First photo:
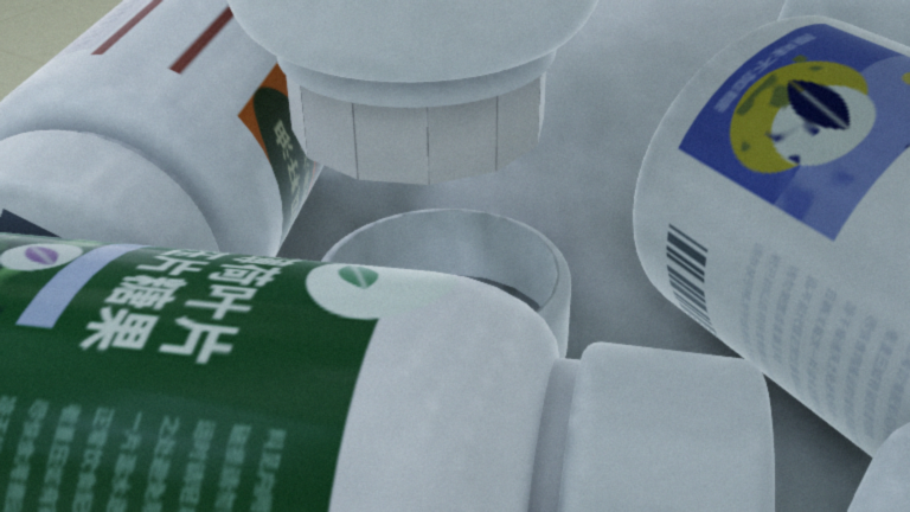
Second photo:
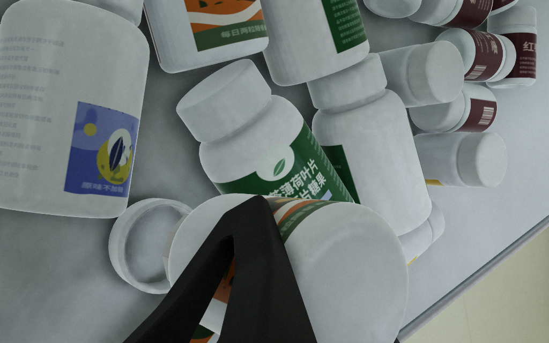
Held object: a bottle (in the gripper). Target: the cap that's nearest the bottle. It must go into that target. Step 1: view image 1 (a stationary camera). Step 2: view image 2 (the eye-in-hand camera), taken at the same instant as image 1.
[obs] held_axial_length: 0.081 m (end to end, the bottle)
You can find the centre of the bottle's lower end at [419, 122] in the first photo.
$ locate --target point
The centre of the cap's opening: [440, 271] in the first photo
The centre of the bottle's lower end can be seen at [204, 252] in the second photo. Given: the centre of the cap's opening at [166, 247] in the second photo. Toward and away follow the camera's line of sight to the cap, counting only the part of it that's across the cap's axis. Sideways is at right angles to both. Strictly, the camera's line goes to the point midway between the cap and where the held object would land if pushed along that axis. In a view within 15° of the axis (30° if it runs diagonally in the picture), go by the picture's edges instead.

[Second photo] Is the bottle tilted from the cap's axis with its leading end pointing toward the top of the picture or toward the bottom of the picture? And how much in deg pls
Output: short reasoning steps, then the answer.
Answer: Leading end at [204, 252]
50 mm back along its center line: [282, 275]
If it were straight, that would be at [284, 278]
The difference has a component of 2.2 px toward the top of the picture
At about 3.37 px/mm, that's 2.2 / 3.37 = 0.7 mm
Its tail end leans asin(0.7 / 50) = 1° that way, so its leading end points toward the bottom of the picture
=> 1° down
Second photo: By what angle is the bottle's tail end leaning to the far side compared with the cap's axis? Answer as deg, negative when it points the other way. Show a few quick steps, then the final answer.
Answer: If it were straight, the bottle would be seen about 30° from end-on
It's seen about 29° from end-on
Its tail end leans 30 - 29 = 1° to the near side, so its leading end points to the far side
=> -1
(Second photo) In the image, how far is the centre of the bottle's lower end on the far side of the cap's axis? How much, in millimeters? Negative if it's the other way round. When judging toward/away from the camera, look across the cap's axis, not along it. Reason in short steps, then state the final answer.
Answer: The second photo: leading end at [204, 252], cap at [166, 247]
The first photo: leading end at [419, 122], cap at [440, 271]
Let g be the gap along the axis, d the offset away from the second photo's camera, and s the offset downward in the second photo
s ≈ -2.6 mm
In the second photo it looks 14.3 mm out along the axis: 0.44 g + 0.9 d + 0.01 s = 14.3
In the first photo it looks 20.3 mm out along the axis: 0.83 g - 0.14 d + 0.55 s = 20.3
Solving: g = 26.7 mm, d = 2.9 mm
=> 2.9
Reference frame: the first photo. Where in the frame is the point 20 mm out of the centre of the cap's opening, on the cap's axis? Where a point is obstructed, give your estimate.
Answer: [435, 155]
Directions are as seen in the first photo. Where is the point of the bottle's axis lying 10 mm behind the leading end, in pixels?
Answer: [416, 52]
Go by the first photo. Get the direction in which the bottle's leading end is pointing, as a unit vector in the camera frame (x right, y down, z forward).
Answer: [0.01, 0.83, 0.56]
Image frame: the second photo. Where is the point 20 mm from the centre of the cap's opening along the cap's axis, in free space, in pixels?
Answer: [187, 254]
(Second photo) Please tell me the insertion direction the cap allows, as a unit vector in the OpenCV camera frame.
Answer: [-0.59, -0.03, 0.80]
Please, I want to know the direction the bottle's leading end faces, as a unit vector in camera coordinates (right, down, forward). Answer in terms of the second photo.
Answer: [-0.58, -0.01, 0.81]
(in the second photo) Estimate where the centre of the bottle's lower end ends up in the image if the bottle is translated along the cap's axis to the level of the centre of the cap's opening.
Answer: [173, 242]
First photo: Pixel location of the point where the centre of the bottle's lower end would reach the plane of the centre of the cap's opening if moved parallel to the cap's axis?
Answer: [428, 283]
